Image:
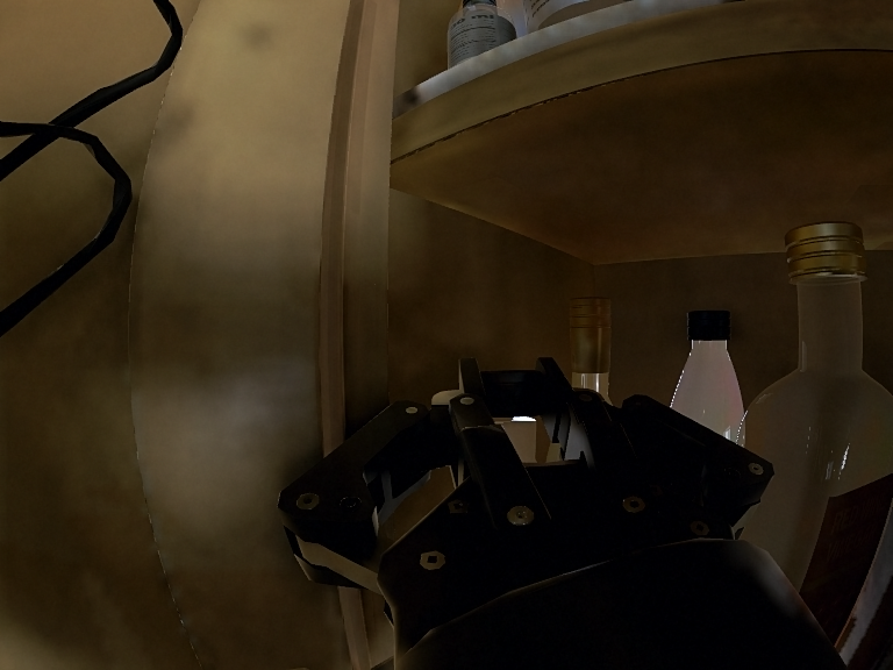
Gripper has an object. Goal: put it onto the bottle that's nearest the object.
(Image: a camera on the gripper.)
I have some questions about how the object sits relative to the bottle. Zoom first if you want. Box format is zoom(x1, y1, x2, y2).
zoom(450, 360, 570, 480)
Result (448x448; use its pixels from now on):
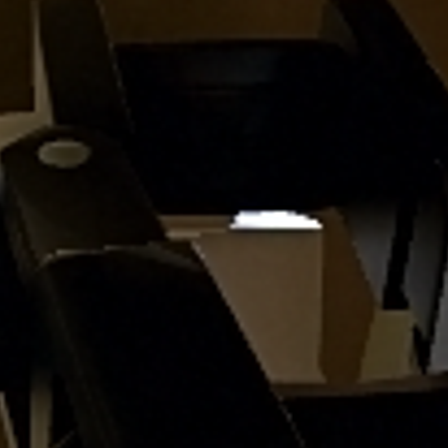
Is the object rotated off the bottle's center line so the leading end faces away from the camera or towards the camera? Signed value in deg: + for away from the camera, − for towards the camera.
-8
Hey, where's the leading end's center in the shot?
x=218, y=207
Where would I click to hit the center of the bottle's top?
x=215, y=229
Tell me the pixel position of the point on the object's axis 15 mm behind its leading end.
x=217, y=78
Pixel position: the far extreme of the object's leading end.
x=218, y=199
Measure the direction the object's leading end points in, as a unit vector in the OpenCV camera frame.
[0.00, 0.99, -0.14]
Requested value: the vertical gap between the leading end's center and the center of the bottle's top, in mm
2.6 mm
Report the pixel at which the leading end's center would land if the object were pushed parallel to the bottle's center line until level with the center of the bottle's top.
x=218, y=229
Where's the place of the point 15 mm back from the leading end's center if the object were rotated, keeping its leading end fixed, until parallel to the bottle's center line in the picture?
x=219, y=79
